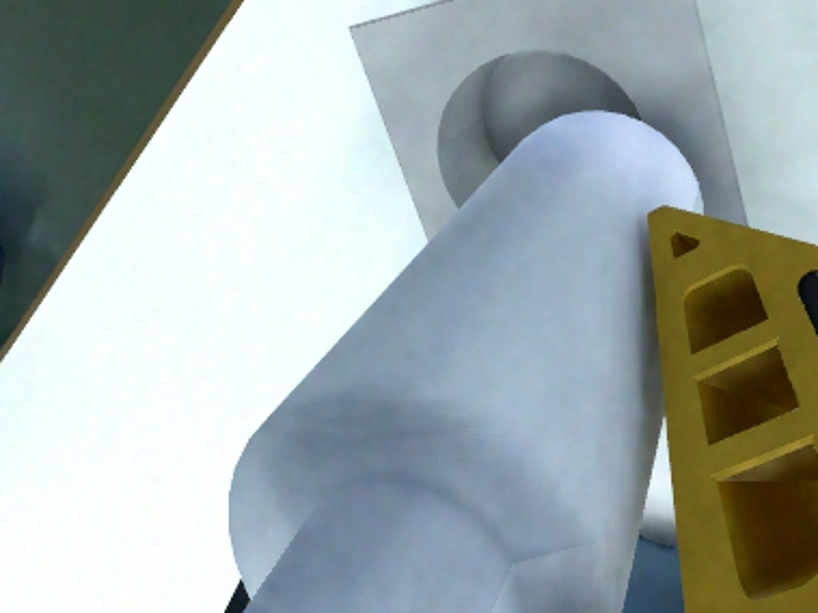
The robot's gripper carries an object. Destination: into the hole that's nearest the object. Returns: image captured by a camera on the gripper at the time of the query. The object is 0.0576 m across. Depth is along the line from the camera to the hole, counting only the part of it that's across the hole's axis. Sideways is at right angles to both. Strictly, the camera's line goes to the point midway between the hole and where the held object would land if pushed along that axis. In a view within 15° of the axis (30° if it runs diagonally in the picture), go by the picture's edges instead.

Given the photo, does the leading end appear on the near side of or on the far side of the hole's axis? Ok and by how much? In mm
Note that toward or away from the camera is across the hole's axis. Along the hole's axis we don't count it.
far side, 6 mm
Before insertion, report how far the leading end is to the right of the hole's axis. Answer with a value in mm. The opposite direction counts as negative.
21
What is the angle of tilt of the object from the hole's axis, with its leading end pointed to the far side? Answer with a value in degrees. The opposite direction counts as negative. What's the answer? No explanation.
1
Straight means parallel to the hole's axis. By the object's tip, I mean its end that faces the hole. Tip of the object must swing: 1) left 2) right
1
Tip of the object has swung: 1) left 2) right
2
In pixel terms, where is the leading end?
[598, 212]
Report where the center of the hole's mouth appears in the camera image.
[541, 157]
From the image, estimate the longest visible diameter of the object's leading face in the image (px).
208 px
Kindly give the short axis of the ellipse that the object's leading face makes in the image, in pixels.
191 px
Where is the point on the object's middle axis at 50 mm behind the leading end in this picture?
[544, 316]
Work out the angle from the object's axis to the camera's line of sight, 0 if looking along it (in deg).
25°
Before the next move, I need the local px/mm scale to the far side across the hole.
3.3
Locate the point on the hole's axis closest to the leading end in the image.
[537, 164]
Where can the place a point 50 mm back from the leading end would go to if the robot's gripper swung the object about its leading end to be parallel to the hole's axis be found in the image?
[564, 332]
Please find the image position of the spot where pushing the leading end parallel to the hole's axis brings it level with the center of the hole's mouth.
[601, 203]
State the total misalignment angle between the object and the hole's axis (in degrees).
5°
